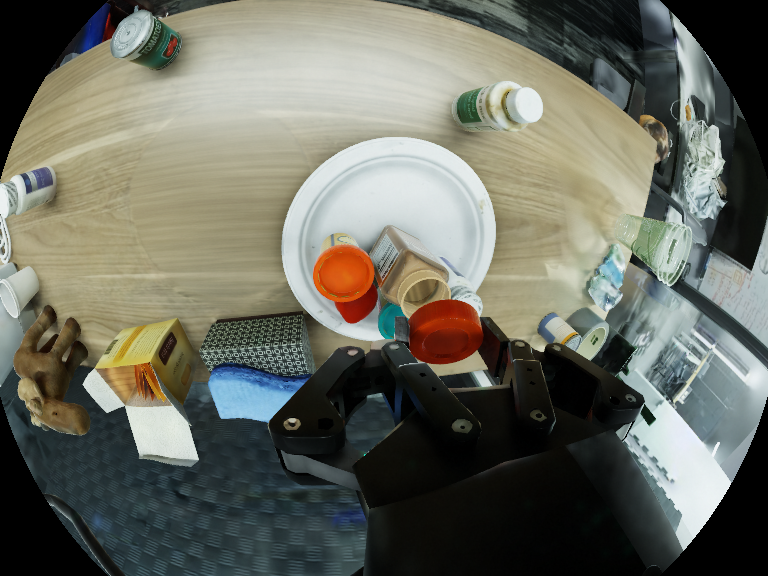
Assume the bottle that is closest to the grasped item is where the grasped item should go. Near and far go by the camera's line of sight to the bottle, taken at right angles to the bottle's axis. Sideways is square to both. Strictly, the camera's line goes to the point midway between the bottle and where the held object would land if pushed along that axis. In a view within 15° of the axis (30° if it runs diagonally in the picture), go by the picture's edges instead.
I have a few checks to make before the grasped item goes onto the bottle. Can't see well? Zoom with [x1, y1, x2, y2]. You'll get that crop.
[350, 230, 510, 390]
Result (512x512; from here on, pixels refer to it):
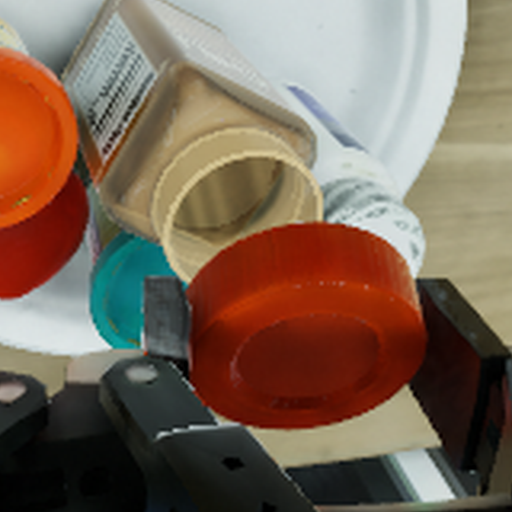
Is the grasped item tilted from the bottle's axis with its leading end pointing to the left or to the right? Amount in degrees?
Right, 16.7 degrees
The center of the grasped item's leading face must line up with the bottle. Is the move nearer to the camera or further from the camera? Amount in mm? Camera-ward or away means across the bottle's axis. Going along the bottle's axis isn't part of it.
Further, 2.2 mm
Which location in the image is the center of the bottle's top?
(245, 225)
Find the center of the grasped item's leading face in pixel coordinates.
(299, 305)
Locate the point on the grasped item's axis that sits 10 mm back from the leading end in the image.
(306, 347)
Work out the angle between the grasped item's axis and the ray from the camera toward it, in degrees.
49.7 degrees
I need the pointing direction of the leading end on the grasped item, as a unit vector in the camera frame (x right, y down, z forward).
[0.01, -0.65, 0.76]
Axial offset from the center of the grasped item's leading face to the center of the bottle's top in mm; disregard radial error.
32.8 mm
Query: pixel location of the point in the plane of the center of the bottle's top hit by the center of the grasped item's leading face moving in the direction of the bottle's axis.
(243, 217)
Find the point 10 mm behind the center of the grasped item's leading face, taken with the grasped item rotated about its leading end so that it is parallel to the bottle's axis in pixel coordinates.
(319, 338)
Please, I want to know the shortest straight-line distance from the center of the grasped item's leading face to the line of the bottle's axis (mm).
2.3 mm
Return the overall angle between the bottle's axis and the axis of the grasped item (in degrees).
17.1 degrees
